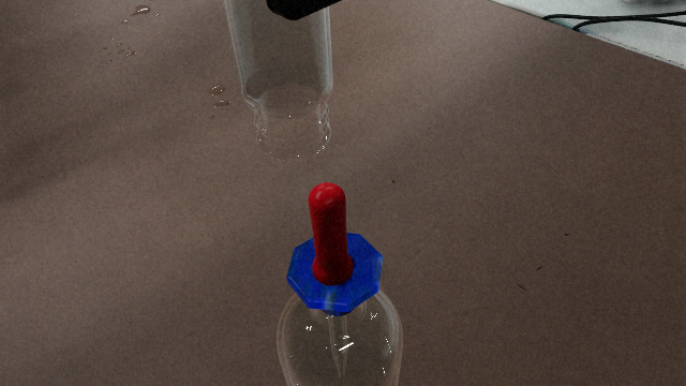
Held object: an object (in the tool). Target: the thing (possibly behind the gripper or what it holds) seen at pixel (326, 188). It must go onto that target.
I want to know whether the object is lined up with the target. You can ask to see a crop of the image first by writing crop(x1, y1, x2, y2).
crop(220, 30, 410, 220)
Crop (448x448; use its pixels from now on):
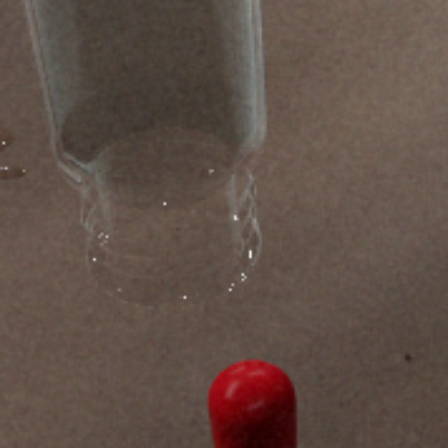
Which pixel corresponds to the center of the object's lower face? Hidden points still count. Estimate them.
(174, 255)
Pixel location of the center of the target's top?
(249, 375)
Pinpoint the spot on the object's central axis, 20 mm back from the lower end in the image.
(158, 125)
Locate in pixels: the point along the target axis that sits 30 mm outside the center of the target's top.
(234, 198)
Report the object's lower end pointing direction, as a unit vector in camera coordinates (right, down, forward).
[0.04, 0.72, 0.70]
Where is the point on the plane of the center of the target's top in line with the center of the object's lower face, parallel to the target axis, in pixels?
(186, 347)
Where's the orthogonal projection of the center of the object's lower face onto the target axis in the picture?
(242, 282)
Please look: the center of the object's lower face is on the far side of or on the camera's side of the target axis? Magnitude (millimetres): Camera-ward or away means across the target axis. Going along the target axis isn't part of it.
7 mm to the far side
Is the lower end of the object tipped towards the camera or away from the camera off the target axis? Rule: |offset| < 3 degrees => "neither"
neither
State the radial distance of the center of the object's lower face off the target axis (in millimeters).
11
